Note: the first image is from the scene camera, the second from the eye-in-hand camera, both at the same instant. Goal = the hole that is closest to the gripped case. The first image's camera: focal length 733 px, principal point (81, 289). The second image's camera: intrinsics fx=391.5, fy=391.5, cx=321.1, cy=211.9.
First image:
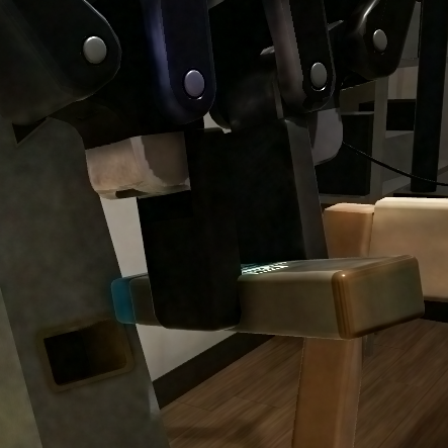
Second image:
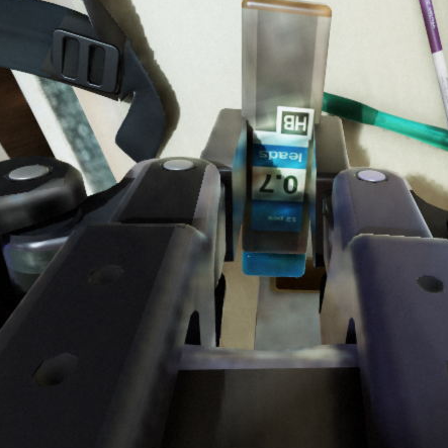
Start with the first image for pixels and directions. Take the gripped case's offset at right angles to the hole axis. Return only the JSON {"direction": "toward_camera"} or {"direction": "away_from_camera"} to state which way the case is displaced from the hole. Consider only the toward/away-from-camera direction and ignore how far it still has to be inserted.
{"direction": "away_from_camera"}

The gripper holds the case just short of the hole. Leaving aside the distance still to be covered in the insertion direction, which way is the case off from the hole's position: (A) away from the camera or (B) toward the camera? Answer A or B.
A

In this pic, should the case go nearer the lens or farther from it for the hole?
Nearer

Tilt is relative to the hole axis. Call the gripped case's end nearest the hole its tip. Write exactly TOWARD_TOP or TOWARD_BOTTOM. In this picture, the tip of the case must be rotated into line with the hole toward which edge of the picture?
TOWARD_BOTTOM

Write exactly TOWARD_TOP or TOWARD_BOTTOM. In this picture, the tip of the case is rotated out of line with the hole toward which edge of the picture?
TOWARD_TOP

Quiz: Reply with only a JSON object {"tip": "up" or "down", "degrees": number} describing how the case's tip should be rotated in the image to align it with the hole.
{"tip": "down", "degrees": 12}

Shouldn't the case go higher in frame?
No

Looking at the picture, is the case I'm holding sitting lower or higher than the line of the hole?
higher
